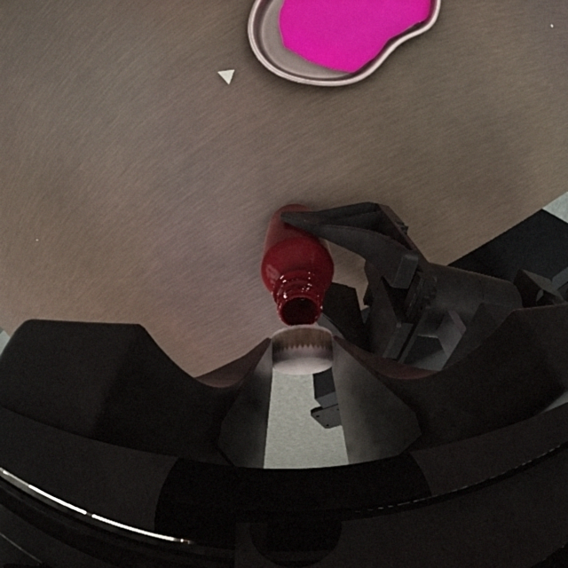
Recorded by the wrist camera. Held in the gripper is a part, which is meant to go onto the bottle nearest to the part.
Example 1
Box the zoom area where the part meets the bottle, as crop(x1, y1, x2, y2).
crop(200, 260, 370, 430)
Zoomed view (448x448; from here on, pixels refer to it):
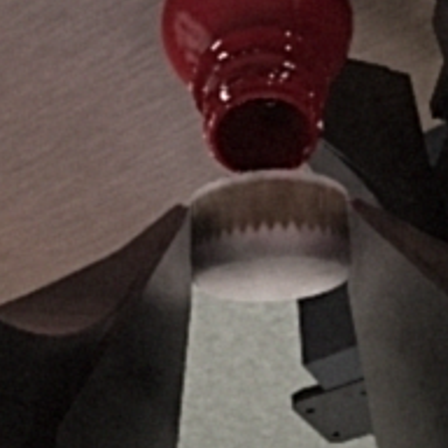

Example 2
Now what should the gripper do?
Tilt the part's tail end 24° to the near side, pivoting on its leading end. Shift the part 5.2 mm to the far side. Then slide it straight on.
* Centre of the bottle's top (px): [263, 137]
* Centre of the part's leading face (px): [267, 204]
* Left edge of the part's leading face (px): [187, 208]
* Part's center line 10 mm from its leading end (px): [270, 254]
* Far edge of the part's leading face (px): [269, 232]
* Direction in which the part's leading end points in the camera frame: [-0.03, -0.83, 0.56]
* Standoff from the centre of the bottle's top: 27.3 mm
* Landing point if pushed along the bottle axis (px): [263, 118]
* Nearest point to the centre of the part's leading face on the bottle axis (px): [268, 223]
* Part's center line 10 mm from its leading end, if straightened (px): [269, 241]
